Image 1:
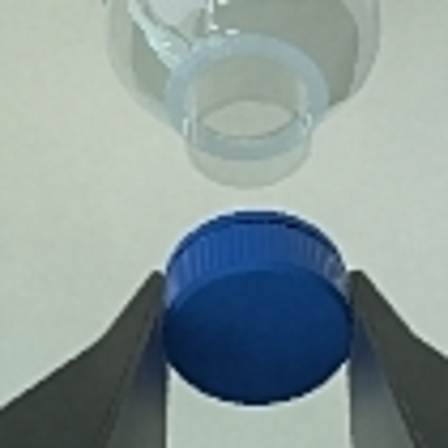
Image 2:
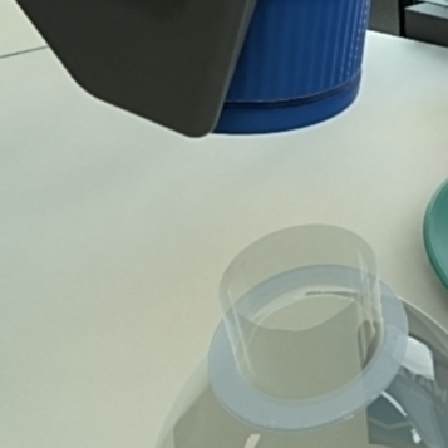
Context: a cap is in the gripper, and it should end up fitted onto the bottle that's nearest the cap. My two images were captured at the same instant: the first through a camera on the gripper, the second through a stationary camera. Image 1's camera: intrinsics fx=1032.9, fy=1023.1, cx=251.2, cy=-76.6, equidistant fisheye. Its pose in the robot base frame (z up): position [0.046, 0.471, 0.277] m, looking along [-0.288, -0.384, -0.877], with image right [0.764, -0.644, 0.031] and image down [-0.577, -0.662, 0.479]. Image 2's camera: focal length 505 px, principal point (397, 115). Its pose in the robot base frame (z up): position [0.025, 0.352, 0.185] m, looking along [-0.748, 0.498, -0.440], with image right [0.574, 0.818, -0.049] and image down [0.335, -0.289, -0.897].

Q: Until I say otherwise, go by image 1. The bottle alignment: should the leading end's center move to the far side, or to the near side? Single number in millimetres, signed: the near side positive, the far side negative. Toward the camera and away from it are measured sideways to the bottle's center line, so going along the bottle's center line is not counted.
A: 3

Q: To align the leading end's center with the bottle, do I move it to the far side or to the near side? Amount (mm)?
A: 3 mm to the near side

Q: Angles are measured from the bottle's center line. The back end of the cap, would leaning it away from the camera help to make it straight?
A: Yes

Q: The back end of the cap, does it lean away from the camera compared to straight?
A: No

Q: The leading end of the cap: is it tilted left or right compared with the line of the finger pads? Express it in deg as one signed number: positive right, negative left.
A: -2
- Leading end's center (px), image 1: (255, 284)
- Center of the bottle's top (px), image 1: (248, 143)
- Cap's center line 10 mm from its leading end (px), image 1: (257, 321)
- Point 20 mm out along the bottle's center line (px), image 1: (252, 217)
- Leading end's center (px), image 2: (239, 73)
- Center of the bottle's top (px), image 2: (299, 273)
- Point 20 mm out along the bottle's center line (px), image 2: (279, 160)
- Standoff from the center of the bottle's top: 33 mm
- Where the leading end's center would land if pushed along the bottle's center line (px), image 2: (279, 273)
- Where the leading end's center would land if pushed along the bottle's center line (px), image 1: (249, 155)

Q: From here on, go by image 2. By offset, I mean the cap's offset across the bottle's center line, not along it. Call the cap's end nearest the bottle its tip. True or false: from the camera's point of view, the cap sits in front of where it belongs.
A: False

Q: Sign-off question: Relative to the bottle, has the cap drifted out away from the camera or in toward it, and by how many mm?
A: Out away from the camera, 1 mm
